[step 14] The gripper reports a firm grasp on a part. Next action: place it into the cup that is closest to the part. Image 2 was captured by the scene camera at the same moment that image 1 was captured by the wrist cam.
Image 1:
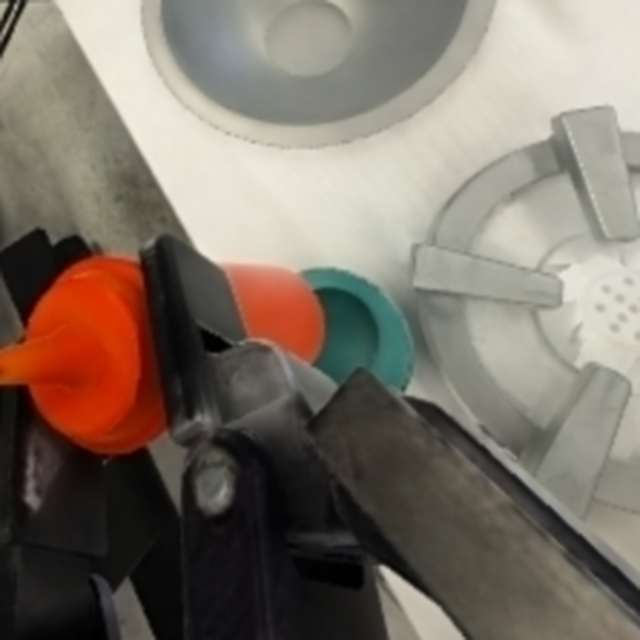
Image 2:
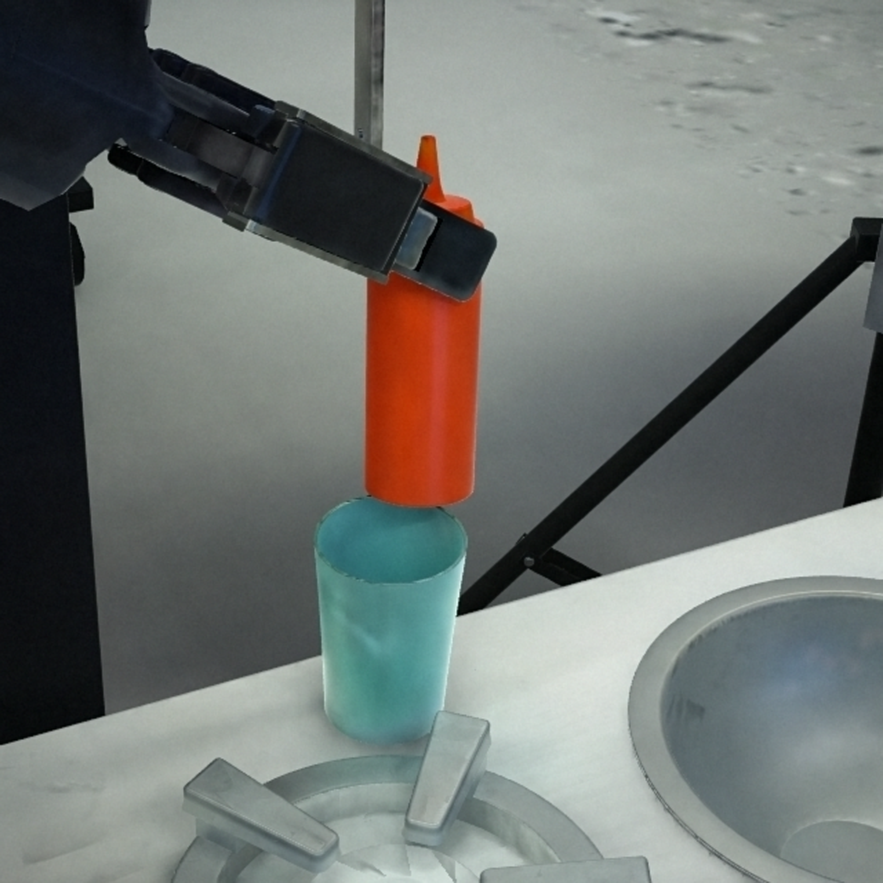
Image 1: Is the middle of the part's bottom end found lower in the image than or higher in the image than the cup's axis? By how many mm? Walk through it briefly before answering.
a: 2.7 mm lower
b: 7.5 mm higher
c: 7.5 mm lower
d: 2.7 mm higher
Leading end at (269, 320), cup at (329, 345)
Gap along the axis ≈ 7.0 mm
Pushed straight in, it lands at (271, 319)
Its miss has a component of 25.1 px up in the image
Scale that way ≈ 3.36 px/mm
Offset = 25.1 / 3.36 = 7.5 mm
So: b
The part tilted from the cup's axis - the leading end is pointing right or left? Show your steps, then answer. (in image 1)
Leading end at (269, 320)
50 mm back along its center line: (190, 335)
If it were straight, that would be at (245, 330)
The difference has a component of 56.5 px left
At about 4.26 px/mm, that's 56.5 / 4.26 = 13.3 mm
Its tail end leans asin(13.3 / 50) = 15° that way, so its leading end points right
So: right
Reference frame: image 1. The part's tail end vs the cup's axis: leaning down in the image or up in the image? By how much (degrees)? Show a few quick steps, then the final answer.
Leading end at (269, 320)
50 mm back along its center line: (190, 335)
If it were straight, that would be at (245, 330)
The difference has a component of 6.4 px down in the image
At about 4.54 px/mm, that's 6.4 / 4.54 = 1.4 mm
Its tail end leans asin(1.4 / 50) = 2° that way, so its leading end points up in the image
So: down, 2°
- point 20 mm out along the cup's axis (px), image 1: (328, 352)
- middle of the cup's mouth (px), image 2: (390, 538)
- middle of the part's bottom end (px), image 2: (419, 489)
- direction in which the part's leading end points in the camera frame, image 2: [-0.03, 0.95, 0.31]
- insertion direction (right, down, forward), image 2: [-0.04, 0.83, 0.55]
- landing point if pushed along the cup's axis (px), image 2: (418, 507)
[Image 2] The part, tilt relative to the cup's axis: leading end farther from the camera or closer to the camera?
closer
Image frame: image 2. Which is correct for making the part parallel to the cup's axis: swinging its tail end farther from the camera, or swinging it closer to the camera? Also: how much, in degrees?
closer, 15°
